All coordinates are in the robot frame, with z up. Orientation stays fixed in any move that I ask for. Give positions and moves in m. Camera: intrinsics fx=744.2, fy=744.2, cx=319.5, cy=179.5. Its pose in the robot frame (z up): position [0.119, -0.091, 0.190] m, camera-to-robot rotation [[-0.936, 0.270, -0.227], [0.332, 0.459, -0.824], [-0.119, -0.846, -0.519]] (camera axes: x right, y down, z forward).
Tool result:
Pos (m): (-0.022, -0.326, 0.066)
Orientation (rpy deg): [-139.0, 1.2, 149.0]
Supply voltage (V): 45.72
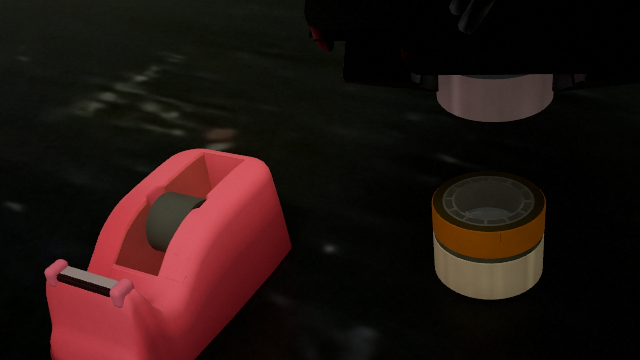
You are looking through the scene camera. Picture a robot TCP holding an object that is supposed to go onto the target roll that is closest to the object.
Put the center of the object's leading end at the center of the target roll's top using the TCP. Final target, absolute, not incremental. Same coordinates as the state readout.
(-0.007, -0.305, 0.034)
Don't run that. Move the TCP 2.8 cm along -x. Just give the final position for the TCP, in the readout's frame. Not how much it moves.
(-0.050, -0.326, 0.066)
